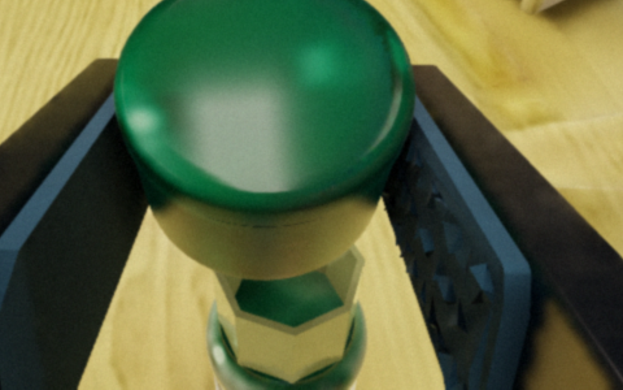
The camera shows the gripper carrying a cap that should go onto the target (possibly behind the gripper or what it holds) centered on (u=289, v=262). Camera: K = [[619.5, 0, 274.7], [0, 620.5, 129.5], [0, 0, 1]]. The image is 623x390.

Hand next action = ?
Tilt the cap's top 11.8° further from the camera, pivoting on its lower end. Shift the cap 0.43 cm to the right and 0.48 cm further from the camera. Then push it straight on.
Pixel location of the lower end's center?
[263, 166]
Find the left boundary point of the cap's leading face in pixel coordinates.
[145, 164]
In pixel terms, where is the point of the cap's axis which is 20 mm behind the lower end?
[265, 84]
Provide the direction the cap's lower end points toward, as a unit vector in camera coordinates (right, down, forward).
[-0.02, 0.54, 0.84]
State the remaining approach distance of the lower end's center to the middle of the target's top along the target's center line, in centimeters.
3.29 cm
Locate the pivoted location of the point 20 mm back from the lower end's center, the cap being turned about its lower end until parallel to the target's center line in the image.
[261, 59]
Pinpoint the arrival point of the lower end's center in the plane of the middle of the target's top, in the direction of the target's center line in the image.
[266, 285]
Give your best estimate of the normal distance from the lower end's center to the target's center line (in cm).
0.65 cm
